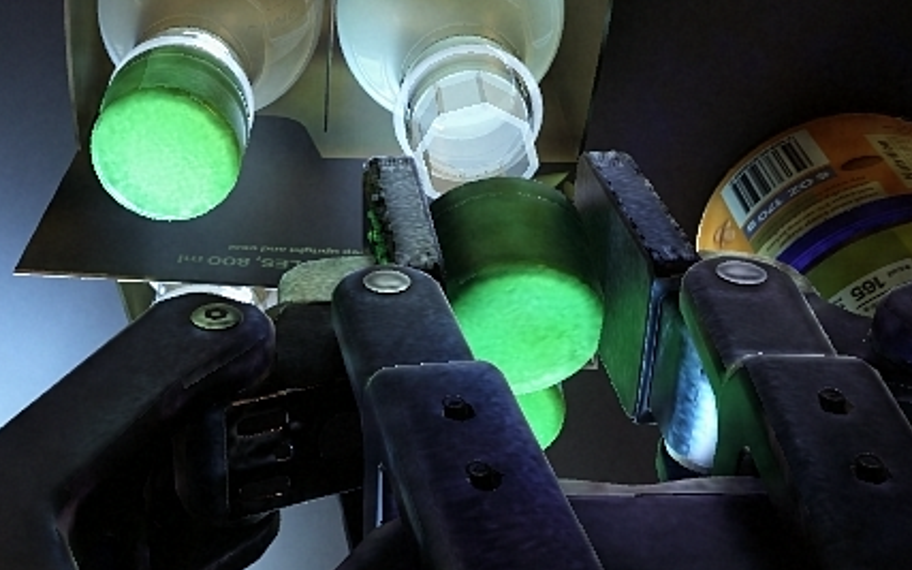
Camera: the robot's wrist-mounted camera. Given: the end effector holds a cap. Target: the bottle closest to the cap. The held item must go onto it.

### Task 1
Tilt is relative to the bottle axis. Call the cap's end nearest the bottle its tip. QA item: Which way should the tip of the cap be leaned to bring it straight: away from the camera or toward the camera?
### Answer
The tip should be leaned 10° away from the camera.

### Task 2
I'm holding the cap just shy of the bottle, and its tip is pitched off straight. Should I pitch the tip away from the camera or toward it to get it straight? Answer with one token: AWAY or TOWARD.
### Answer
AWAY

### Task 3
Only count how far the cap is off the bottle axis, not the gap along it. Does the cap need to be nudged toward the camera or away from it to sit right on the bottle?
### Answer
Away from it

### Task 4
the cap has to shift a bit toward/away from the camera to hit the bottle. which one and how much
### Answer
away, 2 mm
